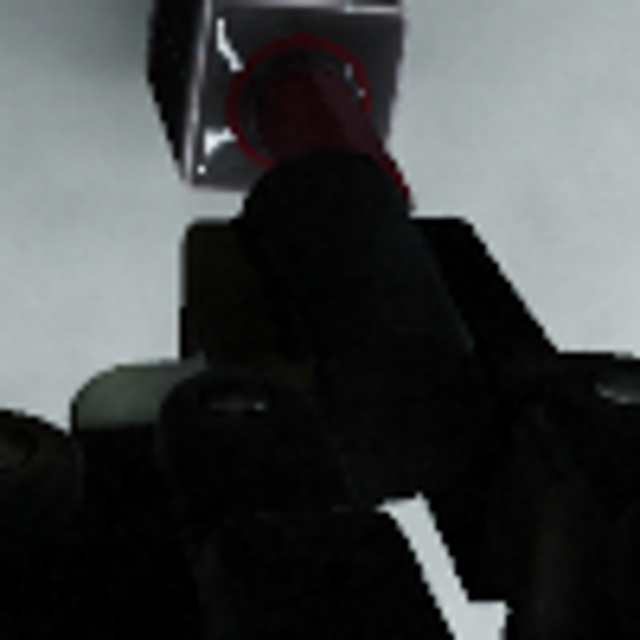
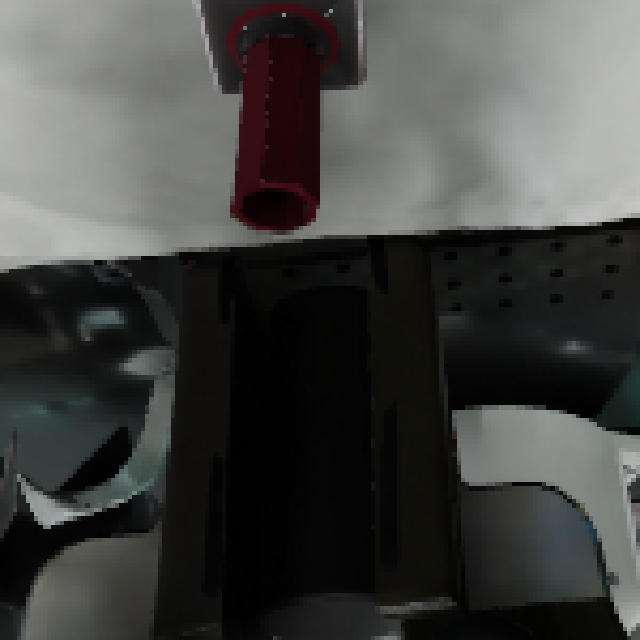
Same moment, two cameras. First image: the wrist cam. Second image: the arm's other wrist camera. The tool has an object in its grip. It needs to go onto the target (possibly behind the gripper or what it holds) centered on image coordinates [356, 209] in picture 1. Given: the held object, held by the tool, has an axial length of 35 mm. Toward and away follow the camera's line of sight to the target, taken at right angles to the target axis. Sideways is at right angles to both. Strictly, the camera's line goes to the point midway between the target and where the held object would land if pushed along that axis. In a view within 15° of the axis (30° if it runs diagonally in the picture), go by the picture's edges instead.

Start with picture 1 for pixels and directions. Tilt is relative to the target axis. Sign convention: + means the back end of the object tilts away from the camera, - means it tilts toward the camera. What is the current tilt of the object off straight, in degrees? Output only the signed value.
+3

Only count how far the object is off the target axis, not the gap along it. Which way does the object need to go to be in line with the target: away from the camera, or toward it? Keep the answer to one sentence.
It needs to go away from the camera.

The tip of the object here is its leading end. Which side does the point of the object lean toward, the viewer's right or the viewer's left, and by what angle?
The viewer's right, 2°

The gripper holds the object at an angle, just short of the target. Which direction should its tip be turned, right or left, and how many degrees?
Left, 2 degrees

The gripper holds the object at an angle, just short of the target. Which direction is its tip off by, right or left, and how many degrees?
Right, 2 degrees

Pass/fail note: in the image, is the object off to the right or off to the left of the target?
Off to the left

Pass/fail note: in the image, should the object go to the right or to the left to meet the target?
To the right

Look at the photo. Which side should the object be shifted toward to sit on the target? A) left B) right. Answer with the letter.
B
